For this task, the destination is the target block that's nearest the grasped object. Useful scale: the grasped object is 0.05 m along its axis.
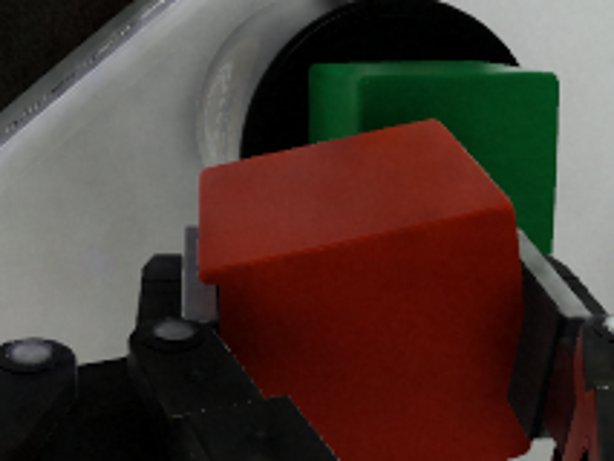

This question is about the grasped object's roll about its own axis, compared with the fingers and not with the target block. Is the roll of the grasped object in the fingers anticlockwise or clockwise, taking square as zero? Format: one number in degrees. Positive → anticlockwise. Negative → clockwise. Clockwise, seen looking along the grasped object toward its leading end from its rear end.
14

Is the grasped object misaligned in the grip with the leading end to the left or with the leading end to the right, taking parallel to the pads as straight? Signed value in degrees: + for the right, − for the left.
-1

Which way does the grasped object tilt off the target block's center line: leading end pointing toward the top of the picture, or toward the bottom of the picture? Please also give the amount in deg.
Up, 9°

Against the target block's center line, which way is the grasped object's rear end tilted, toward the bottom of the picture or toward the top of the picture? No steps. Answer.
Down

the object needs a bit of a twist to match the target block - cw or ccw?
cw

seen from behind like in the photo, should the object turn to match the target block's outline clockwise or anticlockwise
clockwise

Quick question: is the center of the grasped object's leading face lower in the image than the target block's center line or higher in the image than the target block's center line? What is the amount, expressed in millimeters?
Lower, 11.4 mm

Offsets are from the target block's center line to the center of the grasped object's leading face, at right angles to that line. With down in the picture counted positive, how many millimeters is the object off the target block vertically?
11.4 mm
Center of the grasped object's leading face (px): (339, 250)
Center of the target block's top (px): (463, 183)
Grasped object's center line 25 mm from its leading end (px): (358, 305)
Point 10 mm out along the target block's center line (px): (481, 192)
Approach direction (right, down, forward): [-0.09, -0.16, 0.98]
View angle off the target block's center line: 26°
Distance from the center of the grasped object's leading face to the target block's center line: 33.9 mm
